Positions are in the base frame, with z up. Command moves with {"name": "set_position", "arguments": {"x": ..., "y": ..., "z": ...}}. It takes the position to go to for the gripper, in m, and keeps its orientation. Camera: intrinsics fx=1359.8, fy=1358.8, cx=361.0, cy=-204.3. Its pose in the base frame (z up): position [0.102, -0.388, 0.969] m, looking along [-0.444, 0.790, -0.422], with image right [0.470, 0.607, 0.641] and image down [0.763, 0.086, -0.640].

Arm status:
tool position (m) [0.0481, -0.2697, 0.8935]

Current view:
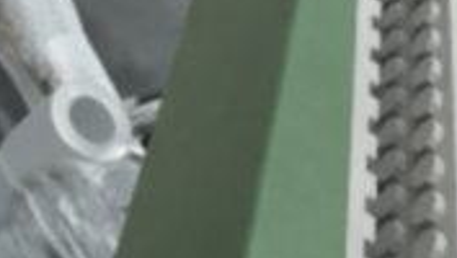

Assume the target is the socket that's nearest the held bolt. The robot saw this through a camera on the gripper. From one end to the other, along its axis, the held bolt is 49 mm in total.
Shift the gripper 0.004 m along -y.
{"name": "set_position", "arguments": {"x": 0.0481, "y": -0.2737, "z": 0.8935}}

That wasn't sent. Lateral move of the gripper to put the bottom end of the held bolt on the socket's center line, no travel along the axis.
{"name": "set_position", "arguments": {"x": 0.0418, "y": -0.2757, "z": 0.8935}}
